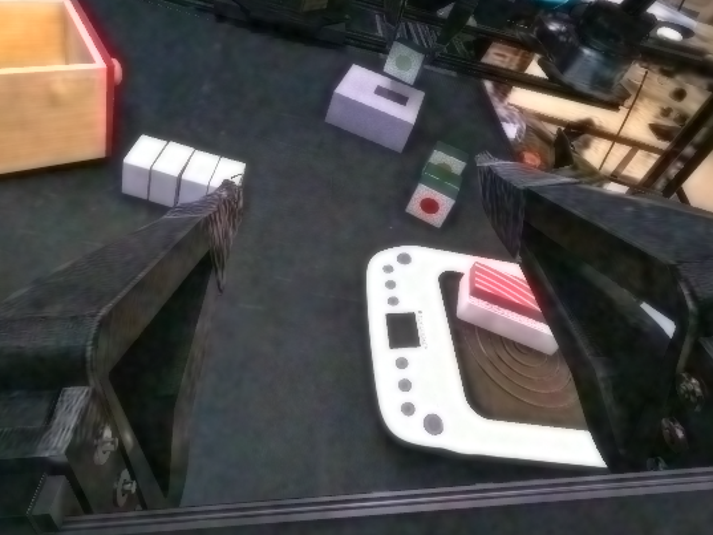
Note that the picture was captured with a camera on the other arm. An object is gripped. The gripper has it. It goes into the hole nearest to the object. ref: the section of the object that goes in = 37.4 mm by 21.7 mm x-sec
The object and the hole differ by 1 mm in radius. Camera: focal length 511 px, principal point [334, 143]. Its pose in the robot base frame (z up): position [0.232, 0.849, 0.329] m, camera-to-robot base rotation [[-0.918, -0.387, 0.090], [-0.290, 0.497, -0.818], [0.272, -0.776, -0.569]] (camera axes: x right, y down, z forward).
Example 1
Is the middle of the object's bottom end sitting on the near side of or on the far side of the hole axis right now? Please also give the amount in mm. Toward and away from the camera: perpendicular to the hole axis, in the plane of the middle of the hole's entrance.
Hard to tell from this view: probably between 8.0 mm to the near side and 6.0 mm to the far side. A closer look or another angle would help.

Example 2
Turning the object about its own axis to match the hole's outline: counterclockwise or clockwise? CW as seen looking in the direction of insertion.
Counterclockwise

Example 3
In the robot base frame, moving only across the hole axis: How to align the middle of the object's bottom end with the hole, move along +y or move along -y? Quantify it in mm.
Can't tell exactly from this view: probably between 8.0 mm -y and 6.0 mm +y. I'd look again from closer, or from another side.

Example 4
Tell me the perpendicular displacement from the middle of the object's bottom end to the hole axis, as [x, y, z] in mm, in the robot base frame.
[1.4, -3.6, 0.0]

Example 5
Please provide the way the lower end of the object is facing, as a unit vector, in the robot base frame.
[0.00, 0.02, -1.00]

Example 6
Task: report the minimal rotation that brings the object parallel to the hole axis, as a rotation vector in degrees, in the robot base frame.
[-1, 0, 0]
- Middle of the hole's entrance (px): [391, 95]
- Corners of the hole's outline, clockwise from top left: [377, 84], [408, 97], [405, 106], [373, 93]
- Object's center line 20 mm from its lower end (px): [406, 59]
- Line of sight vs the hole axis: 62.6°
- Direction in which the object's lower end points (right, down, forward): [-0.28, 0.79, 0.55]
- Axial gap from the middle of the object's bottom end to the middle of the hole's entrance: 29.0 mm
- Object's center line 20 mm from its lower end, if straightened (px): [406, 60]
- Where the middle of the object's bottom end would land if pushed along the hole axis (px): [391, 97]
